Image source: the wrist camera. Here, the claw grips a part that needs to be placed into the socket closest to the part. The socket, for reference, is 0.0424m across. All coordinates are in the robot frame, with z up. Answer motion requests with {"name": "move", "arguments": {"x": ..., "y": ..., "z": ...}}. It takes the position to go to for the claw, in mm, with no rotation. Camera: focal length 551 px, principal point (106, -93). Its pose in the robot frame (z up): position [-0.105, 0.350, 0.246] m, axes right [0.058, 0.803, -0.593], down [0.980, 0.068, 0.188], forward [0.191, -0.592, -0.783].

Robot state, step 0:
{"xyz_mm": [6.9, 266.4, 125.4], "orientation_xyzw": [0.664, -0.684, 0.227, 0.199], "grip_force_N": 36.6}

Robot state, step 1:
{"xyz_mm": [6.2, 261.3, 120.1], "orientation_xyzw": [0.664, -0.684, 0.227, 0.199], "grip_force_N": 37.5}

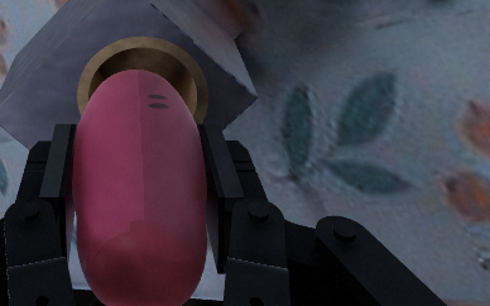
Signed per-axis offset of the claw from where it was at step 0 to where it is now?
[-0.7, -5.1, -5.3]

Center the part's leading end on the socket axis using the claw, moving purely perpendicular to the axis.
{"name": "move", "arguments": {"x": 10.5, "y": 263.5, "z": 118.6}}

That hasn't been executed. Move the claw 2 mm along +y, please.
{"name": "move", "arguments": {"x": 6.2, "y": 263.3, "z": 120.1}}
